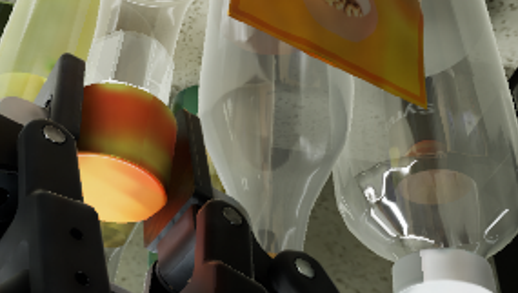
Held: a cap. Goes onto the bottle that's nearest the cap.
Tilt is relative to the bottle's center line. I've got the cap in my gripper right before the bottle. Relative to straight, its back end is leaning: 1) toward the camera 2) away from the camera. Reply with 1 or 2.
2
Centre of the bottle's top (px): [118, 112]
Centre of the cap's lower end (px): [119, 119]
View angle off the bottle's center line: 50°
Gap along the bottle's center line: 2.6 mm
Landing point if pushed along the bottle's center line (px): [121, 112]
